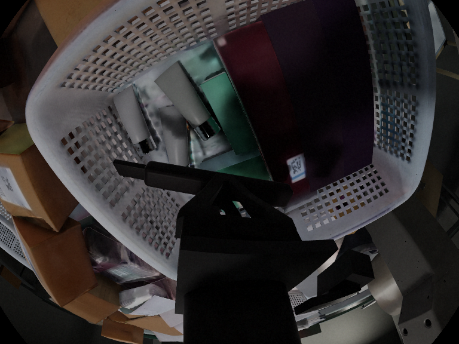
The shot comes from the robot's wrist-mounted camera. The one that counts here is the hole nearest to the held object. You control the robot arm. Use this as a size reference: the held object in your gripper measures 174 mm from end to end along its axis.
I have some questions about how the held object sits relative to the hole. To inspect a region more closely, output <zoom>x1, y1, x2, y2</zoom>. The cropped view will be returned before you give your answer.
<zoom>220, 120, 390, 290</zoom>
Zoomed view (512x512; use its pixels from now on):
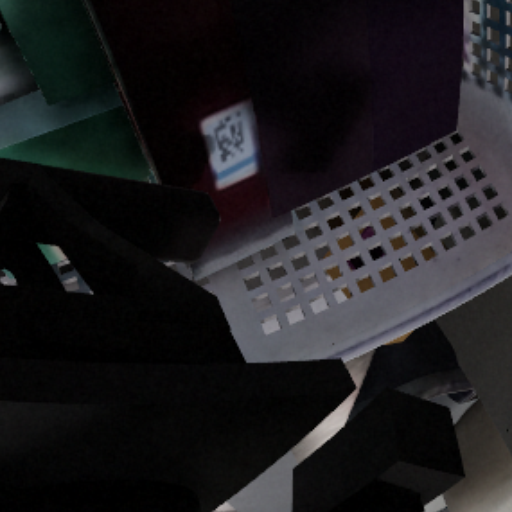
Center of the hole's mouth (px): (367, 251)
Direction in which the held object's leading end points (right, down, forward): [0.96, 0.17, 0.23]
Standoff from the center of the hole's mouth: 154 mm
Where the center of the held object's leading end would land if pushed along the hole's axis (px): (385, 253)

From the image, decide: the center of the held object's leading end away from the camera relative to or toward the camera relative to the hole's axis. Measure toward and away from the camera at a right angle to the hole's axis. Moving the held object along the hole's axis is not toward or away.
Toward

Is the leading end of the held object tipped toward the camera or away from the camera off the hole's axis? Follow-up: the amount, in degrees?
Toward, 15°

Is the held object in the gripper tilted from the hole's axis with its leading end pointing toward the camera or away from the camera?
Toward
